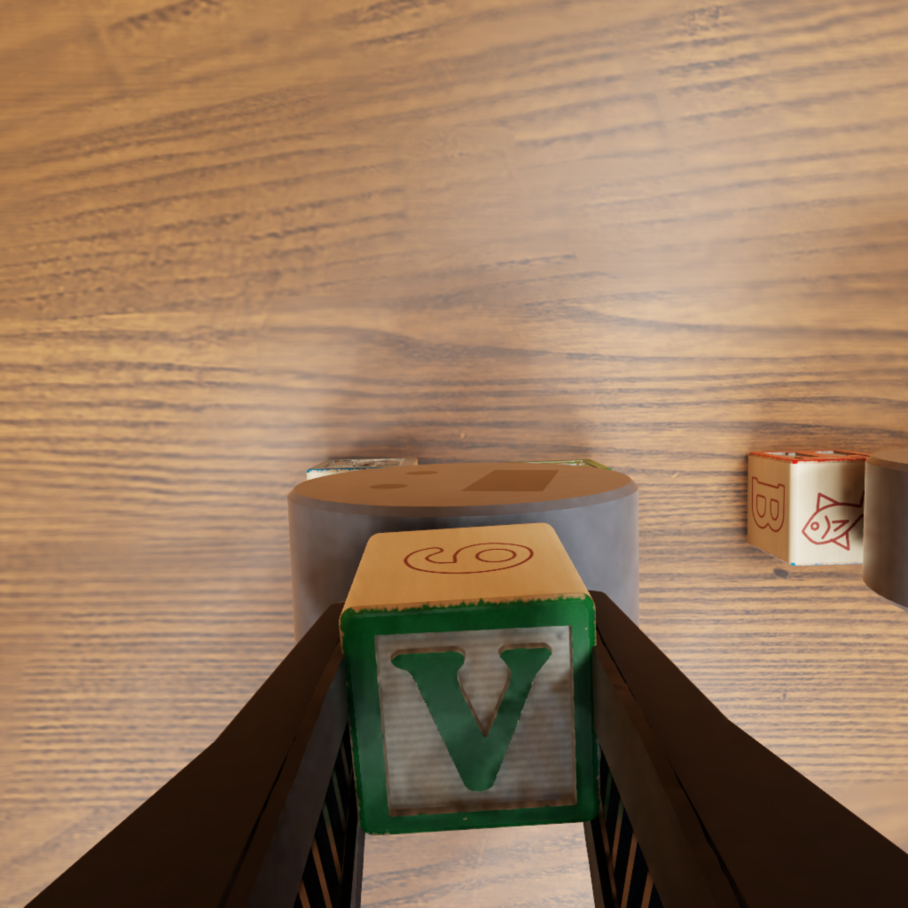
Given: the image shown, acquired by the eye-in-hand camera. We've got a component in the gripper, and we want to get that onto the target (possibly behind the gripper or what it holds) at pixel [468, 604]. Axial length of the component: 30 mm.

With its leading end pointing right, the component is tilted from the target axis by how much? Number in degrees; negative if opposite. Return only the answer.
0
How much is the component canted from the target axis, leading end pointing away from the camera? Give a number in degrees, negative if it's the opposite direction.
-5
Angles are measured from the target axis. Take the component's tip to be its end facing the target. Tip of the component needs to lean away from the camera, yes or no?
Yes
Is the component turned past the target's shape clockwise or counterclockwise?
counterclockwise
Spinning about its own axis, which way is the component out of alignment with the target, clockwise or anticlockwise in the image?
It's out anticlockwise.
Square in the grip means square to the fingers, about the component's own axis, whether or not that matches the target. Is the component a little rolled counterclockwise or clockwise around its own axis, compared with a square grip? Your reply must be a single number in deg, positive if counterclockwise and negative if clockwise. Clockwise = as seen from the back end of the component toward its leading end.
1
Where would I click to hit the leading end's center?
[465, 614]
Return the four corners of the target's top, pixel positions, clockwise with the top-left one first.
[413, 511], [517, 508], [522, 694], [420, 697]
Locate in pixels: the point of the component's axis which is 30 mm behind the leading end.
[473, 721]
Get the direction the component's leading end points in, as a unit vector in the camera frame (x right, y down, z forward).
[-0.01, -0.18, 0.98]
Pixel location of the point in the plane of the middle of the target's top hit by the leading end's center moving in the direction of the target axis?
[465, 604]
